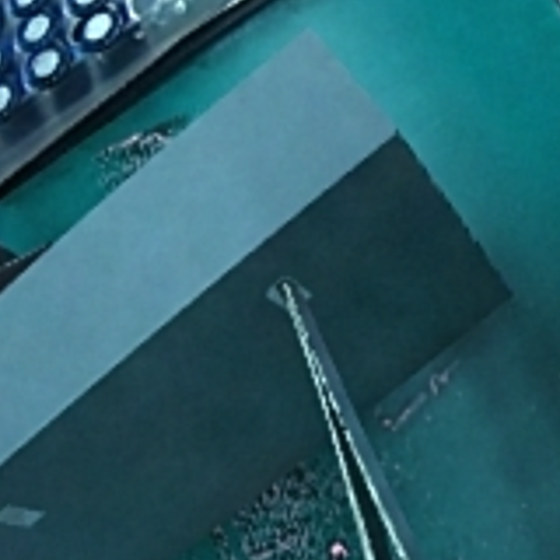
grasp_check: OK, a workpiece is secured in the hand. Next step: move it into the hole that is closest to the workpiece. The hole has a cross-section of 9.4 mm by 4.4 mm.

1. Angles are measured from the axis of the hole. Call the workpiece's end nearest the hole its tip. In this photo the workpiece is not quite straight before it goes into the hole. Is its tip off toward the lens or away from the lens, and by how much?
Toward the lens, 2°
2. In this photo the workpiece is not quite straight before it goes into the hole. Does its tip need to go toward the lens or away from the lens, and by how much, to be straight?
Away from the lens, 2°
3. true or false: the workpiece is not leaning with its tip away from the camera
true
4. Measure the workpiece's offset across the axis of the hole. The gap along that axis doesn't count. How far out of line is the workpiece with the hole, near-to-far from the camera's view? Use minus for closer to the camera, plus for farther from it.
-8 mm
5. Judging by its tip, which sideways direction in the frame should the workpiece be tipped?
Left
